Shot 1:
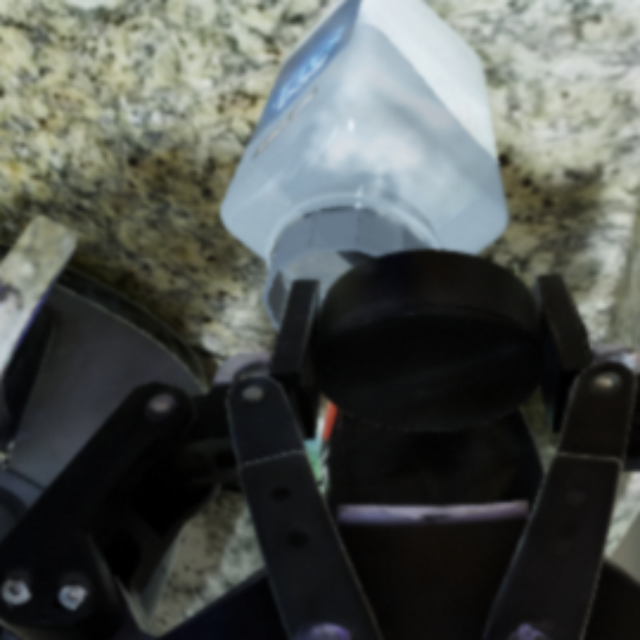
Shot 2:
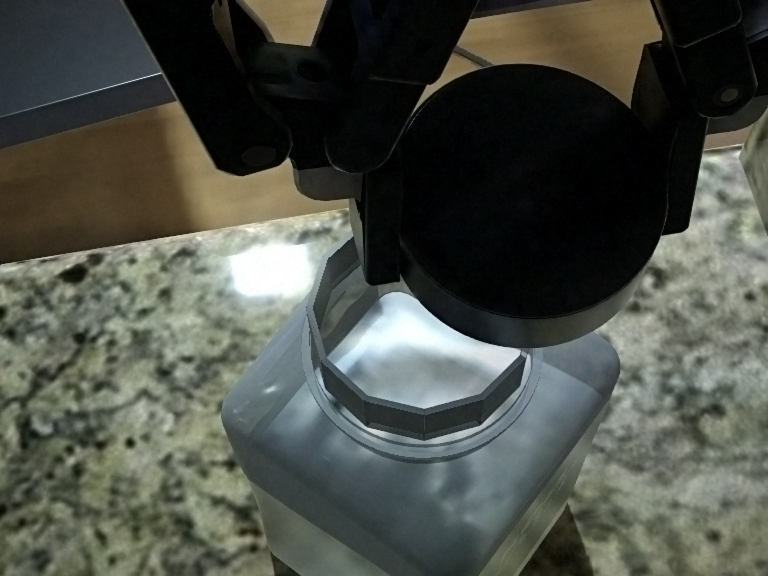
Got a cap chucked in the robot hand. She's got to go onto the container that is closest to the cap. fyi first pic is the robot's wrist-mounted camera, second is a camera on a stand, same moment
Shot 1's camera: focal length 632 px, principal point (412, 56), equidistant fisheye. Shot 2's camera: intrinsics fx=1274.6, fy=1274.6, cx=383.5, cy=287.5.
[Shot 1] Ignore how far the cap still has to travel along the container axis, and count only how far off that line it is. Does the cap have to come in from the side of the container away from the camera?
No
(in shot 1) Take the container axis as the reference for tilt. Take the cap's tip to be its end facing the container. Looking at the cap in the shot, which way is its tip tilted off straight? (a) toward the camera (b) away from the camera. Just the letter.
a
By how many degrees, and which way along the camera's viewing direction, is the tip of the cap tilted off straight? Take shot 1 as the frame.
5° toward the camera
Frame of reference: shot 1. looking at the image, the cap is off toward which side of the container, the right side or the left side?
the right side
